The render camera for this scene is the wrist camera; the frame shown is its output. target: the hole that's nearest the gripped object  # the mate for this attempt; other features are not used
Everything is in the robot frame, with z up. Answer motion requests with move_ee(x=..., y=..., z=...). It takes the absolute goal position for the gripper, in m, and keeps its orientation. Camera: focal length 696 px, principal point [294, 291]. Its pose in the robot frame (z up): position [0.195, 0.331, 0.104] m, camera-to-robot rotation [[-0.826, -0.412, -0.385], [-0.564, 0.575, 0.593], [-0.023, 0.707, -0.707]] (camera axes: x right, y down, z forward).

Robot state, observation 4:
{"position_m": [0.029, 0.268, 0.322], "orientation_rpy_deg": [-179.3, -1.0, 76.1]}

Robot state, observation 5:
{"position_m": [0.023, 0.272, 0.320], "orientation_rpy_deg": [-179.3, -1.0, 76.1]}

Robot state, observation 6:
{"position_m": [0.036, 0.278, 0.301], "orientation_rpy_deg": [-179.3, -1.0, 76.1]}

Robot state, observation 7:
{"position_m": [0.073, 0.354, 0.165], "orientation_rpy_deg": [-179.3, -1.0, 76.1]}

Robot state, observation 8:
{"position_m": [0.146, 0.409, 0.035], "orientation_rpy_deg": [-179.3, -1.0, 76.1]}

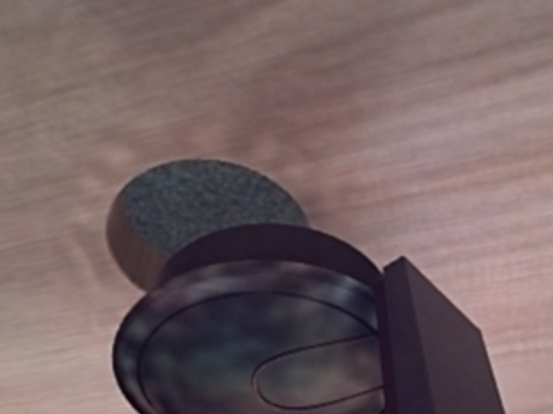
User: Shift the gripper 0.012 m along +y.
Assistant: move_ee(x=0.146, y=0.421, z=0.035)

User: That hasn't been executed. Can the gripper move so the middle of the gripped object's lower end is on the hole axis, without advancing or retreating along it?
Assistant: move_ee(x=0.152, y=0.427, z=0.035)
